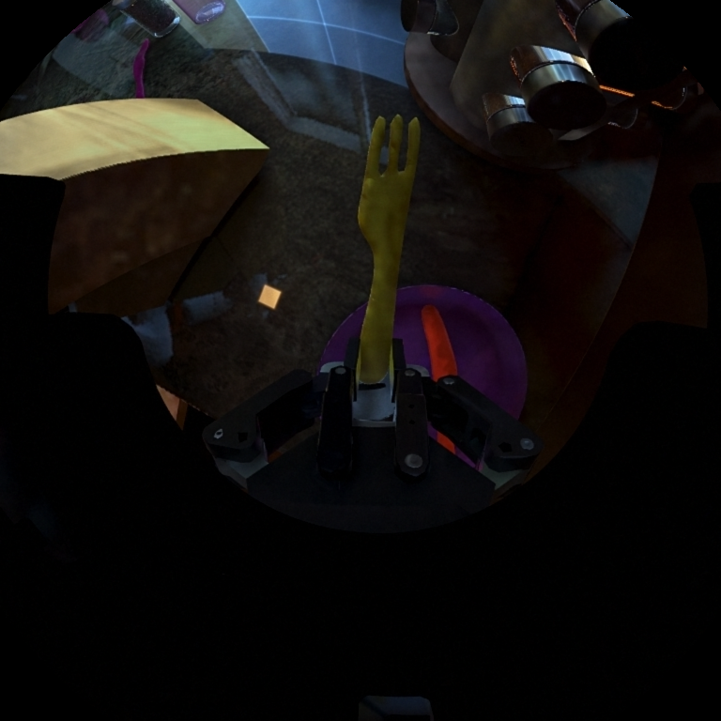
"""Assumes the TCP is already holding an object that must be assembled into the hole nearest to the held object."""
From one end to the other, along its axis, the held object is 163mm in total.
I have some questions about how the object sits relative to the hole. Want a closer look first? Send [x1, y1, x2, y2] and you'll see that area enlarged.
[300, 300, 410, 410]
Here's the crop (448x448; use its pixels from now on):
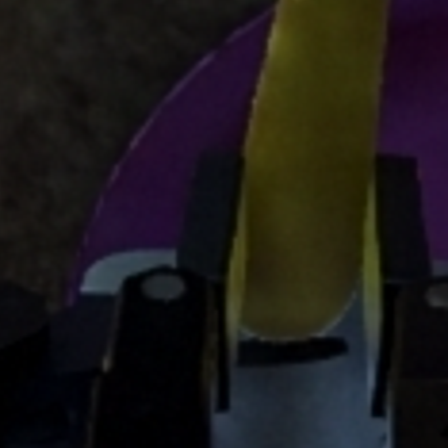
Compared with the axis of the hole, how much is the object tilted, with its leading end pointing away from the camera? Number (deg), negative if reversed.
1
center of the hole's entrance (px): (279, 351)
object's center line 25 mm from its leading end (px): (294, 232)
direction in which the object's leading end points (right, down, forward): [-0.05, 0.71, 0.71]
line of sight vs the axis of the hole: 41 deg
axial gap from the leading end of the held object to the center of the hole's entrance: 3.1 mm
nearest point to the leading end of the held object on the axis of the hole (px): (278, 339)
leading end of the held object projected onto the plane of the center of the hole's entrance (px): (283, 349)
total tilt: 6 deg
